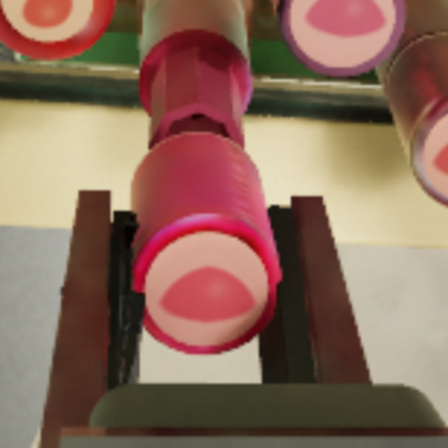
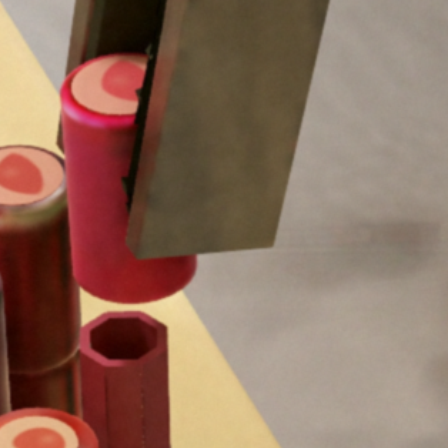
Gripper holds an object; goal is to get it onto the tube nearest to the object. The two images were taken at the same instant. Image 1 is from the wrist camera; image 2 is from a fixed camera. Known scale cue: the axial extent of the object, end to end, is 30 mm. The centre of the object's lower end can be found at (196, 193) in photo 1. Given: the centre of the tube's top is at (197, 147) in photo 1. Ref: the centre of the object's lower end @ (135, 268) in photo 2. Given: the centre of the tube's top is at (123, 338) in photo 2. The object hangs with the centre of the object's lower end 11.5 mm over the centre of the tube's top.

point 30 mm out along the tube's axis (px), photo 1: (200, 234)
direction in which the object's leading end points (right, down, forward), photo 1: [-0.15, -0.32, 0.94]
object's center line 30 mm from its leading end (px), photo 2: (123, 85)
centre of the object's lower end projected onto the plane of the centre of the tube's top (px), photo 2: (137, 334)
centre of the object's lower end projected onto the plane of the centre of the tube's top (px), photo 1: (195, 162)
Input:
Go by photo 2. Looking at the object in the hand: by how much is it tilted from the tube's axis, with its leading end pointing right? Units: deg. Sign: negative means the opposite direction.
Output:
1
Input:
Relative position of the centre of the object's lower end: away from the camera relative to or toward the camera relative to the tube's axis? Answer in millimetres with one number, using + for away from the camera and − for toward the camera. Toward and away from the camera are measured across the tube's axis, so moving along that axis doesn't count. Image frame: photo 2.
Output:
0.6
